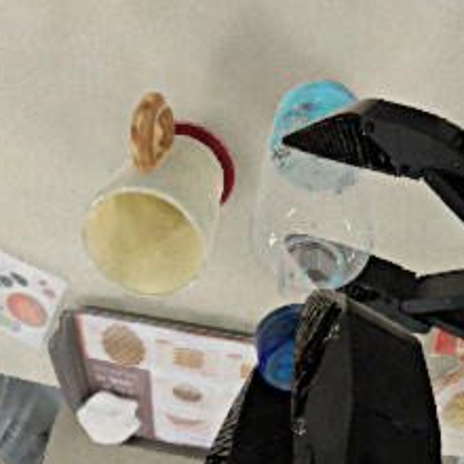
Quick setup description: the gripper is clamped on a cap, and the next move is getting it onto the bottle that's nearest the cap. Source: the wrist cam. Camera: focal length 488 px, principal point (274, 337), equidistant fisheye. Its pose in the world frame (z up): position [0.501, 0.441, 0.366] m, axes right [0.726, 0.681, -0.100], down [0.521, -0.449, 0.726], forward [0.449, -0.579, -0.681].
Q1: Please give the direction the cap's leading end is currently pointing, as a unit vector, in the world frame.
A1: [-0.13, -0.18, -0.98]

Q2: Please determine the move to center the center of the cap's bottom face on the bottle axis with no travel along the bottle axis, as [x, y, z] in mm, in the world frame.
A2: [3.9, 0.6, 0.0]

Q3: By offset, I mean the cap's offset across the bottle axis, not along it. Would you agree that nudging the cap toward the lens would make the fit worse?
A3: Yes

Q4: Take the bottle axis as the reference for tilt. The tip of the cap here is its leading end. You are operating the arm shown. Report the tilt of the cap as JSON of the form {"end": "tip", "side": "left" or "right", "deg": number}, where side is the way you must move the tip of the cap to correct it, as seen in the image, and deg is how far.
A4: {"end": "tip", "side": "right", "deg": 12}

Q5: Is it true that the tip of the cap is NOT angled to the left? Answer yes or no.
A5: no

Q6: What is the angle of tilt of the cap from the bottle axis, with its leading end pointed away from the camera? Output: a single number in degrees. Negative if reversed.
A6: 3

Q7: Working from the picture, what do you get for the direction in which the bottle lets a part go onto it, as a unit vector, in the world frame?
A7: [0.00, 0.00, -1.00]

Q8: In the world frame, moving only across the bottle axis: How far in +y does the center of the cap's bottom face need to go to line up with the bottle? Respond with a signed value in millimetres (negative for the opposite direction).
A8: 0.6

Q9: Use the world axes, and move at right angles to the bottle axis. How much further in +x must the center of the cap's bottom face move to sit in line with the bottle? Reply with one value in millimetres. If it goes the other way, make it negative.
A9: 3.9
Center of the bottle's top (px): (307, 288)
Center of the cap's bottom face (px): (295, 333)
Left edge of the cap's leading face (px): (254, 336)
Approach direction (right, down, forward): [0.10, -0.73, 0.68]
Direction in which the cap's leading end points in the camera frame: [-0.11, -0.70, 0.71]
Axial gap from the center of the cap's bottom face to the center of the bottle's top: 29.1 mm
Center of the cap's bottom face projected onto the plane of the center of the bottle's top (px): (299, 284)
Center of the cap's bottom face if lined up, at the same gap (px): (303, 338)
